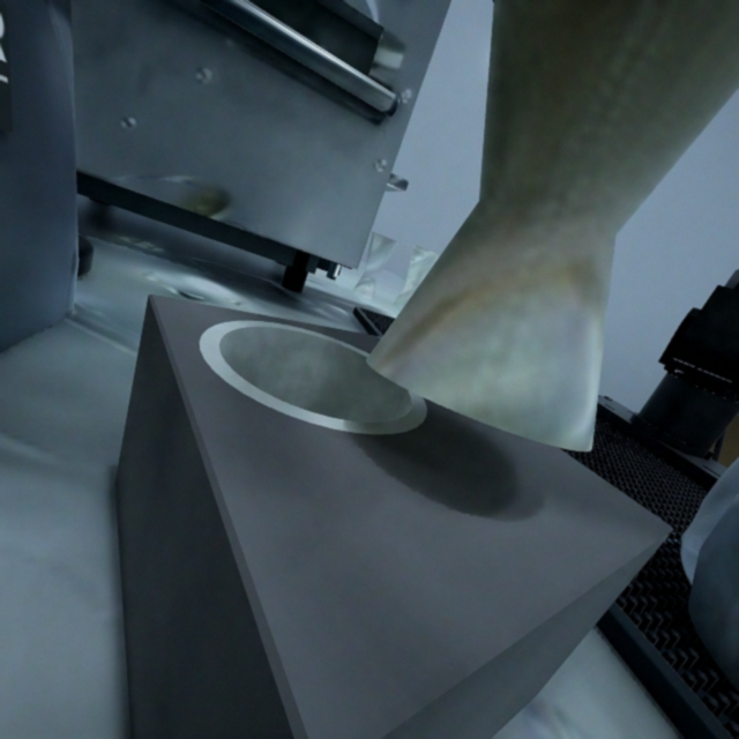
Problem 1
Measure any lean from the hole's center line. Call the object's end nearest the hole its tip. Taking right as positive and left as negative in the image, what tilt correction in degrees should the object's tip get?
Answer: -3°
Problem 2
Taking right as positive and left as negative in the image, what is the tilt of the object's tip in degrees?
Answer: 3°
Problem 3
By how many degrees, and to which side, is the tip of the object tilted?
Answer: 3° to the right
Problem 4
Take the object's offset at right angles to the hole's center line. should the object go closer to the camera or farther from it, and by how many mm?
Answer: farther from the camera, 13.2 mm
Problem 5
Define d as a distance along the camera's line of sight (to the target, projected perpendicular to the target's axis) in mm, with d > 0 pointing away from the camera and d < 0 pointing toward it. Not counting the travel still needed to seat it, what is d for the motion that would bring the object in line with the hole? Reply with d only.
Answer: 13.2
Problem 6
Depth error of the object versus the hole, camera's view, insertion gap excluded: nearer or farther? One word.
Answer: nearer
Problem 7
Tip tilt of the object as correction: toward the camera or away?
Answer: As correction, the tip should be tilted 9° away from the camera.
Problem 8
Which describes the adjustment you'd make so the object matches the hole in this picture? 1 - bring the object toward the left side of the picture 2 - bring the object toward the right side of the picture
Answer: 1
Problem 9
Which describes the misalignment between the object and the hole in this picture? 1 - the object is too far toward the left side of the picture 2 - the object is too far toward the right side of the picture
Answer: 2
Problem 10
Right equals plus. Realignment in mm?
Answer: -32.6 mm
